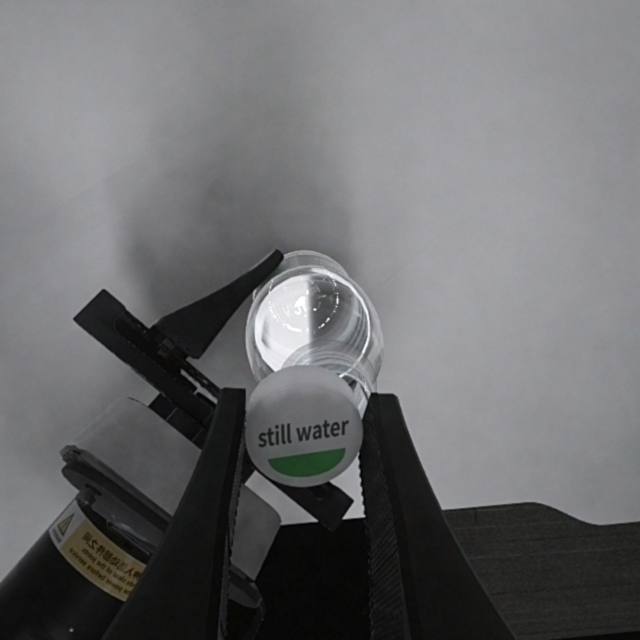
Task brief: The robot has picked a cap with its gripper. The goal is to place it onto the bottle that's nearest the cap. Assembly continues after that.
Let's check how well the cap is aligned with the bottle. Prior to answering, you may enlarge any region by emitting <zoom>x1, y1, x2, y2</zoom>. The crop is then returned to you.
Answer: <zoom>180, 320, 410, 550</zoom>
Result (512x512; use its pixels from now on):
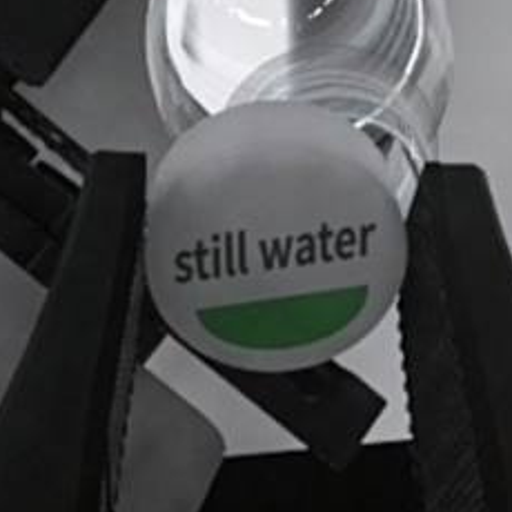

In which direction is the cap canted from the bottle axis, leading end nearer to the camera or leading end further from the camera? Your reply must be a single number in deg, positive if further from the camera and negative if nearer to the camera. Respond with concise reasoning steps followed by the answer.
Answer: Leading end at (273, 212)
10 mm back along its center line: (277, 255)
If it were straight, that would be at (276, 247)
The difference has a component of 8.0 px further from the camera
At about 7.82 px/mm, that's 8.0 / 7.82 = 1.0 mm
Its back end leans asin(1.0 / 10) = 6° that way, so its leading end points nearer to the camera
=> -6

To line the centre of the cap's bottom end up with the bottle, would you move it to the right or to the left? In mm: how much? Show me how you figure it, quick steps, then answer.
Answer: Leading end at (273, 212), bottle at (339, 201)
Gap along the axis ≈ 2.0 mm
Pushed straight on, it lands at (272, 206)
Its miss has a component of 66.6 px to the left
Scale that way ≈ 7.79 px/mm
Offset = 66.6 / 7.79 = 8.5 mm
=> 8.5 mm right
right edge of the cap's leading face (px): (395, 190)
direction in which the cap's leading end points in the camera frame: [-0.08, -0.32, 0.94]
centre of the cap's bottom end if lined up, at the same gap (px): (340, 208)
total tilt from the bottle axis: 6°
